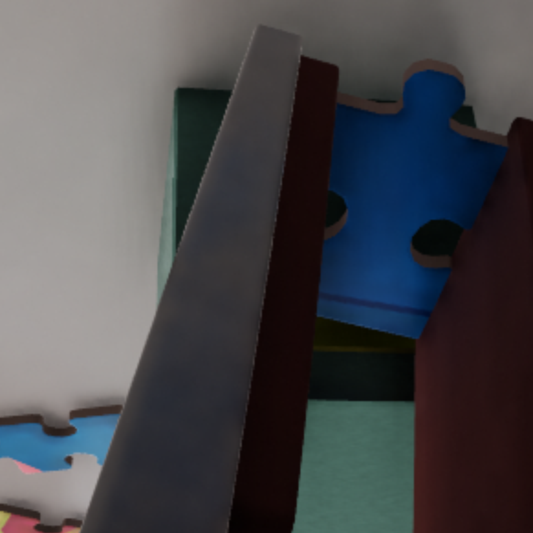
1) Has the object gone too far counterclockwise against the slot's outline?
No

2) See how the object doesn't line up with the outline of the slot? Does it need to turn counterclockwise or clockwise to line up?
counterclockwise

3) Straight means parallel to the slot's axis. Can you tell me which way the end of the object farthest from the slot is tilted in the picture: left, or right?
Right

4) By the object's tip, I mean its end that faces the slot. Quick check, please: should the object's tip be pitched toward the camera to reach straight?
No

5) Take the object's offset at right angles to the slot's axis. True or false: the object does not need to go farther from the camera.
False

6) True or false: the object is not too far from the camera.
True

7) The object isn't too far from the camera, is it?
No, it isn't.
